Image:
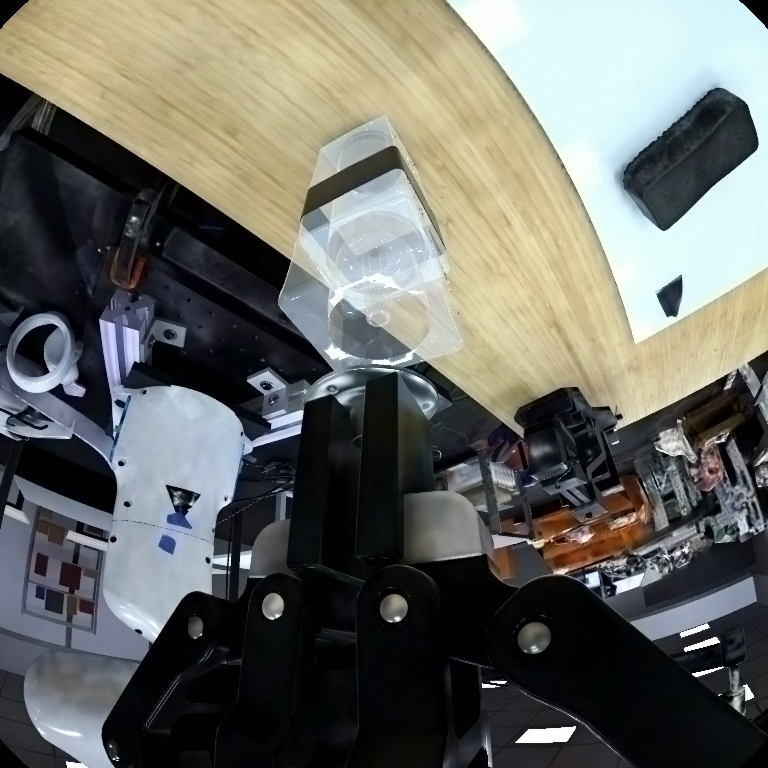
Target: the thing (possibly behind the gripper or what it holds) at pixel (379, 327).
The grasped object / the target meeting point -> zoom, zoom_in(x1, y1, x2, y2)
zoom_in(150, 110, 520, 480)
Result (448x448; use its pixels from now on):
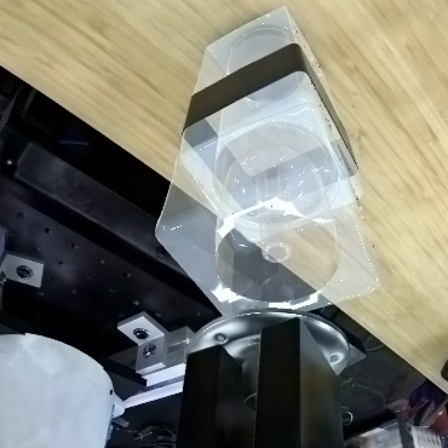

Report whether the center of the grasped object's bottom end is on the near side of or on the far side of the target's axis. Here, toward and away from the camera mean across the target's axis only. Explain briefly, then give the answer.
Leading end at [268, 357], target at [277, 263]
Gap along the axis ≈ 31.4 mm
Pushed straight on, it lands at [263, 245]
Its miss has a component of 18.4 px to the near side
Scale that way ≈ 2.91 px/mm
Offset = 18.4 / 2.91 = 6.3 mm
So: Near side
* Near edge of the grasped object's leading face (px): [263, 307]
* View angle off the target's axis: 46 degrees
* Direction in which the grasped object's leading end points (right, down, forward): [-0.06, -0.82, 0.58]
